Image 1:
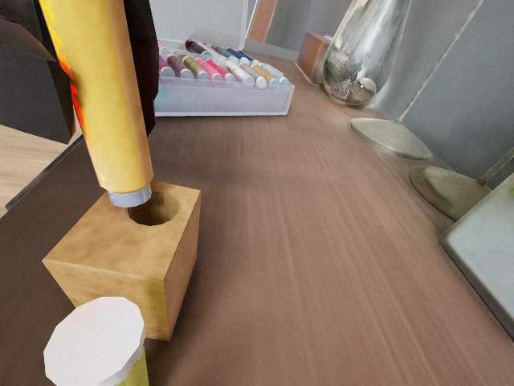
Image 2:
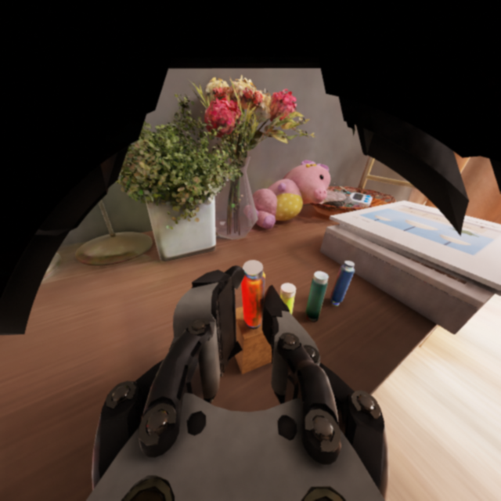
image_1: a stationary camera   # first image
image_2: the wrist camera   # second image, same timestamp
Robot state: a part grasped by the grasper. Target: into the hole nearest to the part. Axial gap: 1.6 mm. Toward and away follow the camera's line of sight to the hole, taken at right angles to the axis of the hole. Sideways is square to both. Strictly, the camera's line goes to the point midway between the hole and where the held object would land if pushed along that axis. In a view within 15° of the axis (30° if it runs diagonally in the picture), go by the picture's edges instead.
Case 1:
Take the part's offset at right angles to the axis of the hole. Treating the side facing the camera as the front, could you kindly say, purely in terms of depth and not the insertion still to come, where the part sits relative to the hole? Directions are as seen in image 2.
In front of it

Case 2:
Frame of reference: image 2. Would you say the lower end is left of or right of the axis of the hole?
Right

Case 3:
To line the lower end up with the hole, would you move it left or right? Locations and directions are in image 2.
Left

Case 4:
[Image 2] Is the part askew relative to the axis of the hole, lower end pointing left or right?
Right

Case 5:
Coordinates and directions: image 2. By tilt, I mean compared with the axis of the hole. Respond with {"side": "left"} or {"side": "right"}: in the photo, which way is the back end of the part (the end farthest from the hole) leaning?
{"side": "left"}

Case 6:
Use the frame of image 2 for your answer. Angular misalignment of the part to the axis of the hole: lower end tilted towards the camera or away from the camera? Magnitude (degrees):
10.4° away

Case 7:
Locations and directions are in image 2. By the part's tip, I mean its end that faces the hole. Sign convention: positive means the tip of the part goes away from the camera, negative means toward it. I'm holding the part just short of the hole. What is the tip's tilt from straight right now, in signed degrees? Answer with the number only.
10.4
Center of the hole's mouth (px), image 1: (154, 207)
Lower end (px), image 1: (131, 196)
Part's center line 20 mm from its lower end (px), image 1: (117, 138)
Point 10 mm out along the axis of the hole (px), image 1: (151, 184)
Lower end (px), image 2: (253, 322)
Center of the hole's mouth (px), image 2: (250, 315)
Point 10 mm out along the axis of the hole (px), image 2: (251, 307)
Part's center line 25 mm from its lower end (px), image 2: (253, 304)
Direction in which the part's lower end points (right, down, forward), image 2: [0.02, 0.76, 0.65]
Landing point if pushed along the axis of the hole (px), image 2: (253, 323)
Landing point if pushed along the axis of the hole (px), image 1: (132, 200)
